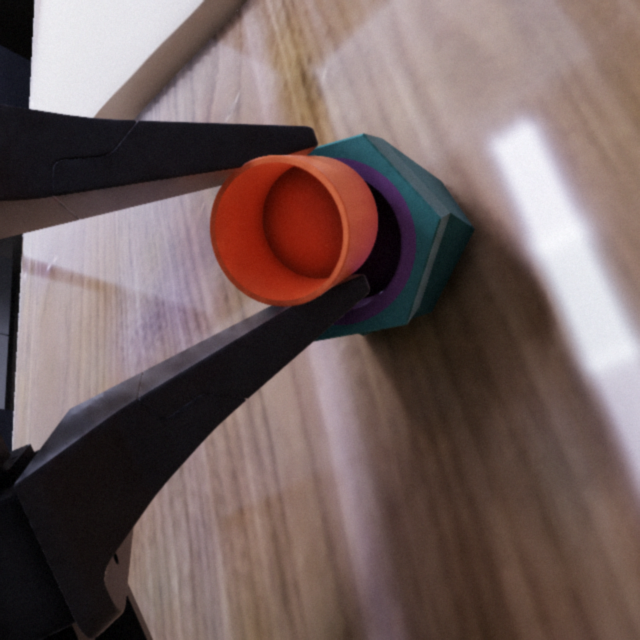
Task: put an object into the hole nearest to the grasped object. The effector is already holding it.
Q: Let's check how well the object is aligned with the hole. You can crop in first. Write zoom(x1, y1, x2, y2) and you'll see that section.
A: zoom(170, 40, 550, 420)
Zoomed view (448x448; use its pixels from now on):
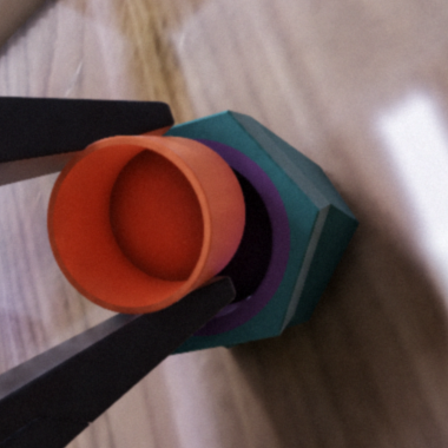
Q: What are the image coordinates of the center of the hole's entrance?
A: (191,240)
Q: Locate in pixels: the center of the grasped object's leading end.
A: (174,213)
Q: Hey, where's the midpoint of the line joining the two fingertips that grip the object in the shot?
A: (192,193)
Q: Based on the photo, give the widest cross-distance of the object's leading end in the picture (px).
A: 149
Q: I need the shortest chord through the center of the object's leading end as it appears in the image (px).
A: 139
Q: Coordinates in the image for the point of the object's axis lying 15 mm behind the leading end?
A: (147,221)
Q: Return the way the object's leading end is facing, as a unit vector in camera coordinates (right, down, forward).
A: [0.31, -0.24, 0.92]
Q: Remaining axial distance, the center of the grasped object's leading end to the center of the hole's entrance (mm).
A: 1.6 mm
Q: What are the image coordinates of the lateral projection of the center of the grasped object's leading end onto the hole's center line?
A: (189,241)
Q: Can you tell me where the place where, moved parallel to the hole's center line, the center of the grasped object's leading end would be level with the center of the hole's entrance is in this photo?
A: (177,212)
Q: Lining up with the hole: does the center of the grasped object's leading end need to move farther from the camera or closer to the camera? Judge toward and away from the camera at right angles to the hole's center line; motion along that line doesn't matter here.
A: Closer
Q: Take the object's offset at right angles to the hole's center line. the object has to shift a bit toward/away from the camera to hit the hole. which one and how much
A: toward, 1.1 mm
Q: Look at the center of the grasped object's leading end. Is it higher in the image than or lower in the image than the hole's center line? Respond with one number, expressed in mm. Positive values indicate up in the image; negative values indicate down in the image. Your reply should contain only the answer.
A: +5.9
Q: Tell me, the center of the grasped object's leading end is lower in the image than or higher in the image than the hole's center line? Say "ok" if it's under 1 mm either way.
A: Higher
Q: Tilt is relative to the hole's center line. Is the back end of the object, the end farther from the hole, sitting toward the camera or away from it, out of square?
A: Away from it
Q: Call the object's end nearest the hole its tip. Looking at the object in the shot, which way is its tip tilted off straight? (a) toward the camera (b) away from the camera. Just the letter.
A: a
